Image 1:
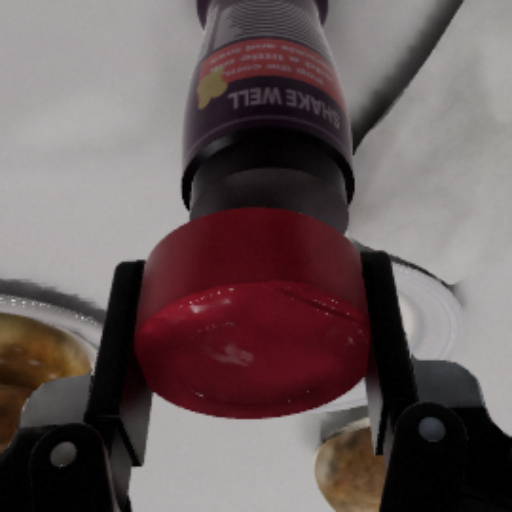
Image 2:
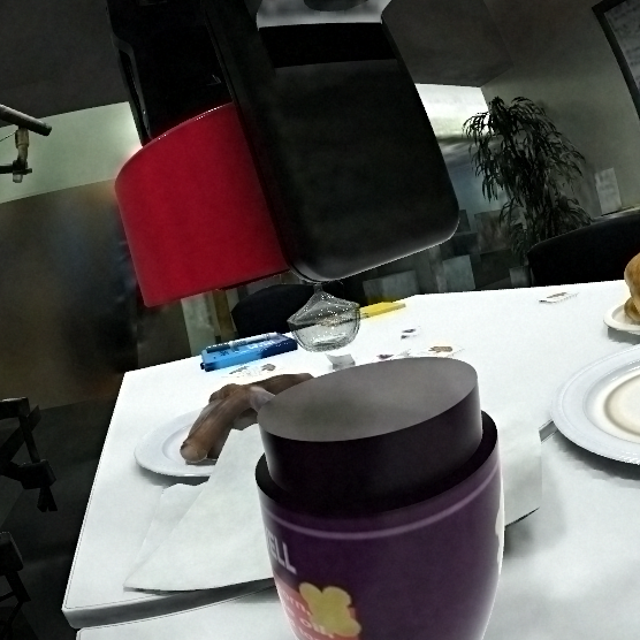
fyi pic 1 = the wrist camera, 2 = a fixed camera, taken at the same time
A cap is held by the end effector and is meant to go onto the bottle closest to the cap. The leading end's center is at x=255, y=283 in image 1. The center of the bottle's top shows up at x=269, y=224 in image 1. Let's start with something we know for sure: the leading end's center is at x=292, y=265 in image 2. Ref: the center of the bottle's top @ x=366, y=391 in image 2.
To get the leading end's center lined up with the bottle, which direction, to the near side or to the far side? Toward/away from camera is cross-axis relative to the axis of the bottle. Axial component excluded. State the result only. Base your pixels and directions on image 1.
far side

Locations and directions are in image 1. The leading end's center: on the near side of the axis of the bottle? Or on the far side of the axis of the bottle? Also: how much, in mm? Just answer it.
10.4 mm to the near side

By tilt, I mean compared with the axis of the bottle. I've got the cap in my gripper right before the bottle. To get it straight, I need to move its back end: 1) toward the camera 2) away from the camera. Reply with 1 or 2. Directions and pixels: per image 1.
2

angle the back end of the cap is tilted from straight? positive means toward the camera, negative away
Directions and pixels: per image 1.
+3°
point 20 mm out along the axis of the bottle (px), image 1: x=271, y=287
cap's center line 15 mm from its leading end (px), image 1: x=255, y=340
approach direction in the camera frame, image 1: [-0.07, -0.73, 0.68]
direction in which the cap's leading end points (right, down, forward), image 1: [-0.07, -0.69, 0.72]
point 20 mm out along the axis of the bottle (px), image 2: x=345, y=287
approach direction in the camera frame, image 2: [0.22, 0.97, -0.05]
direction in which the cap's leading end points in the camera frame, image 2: [0.27, 0.96, -0.04]
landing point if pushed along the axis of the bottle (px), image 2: x=324, y=414
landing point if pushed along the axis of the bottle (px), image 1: x=254, y=197

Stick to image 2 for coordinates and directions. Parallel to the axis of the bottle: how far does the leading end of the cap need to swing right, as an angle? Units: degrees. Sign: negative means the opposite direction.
-3

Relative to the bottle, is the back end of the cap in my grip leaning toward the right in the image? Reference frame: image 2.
No

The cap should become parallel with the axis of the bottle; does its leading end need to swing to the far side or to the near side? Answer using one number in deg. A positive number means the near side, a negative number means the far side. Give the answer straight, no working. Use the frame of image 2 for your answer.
1
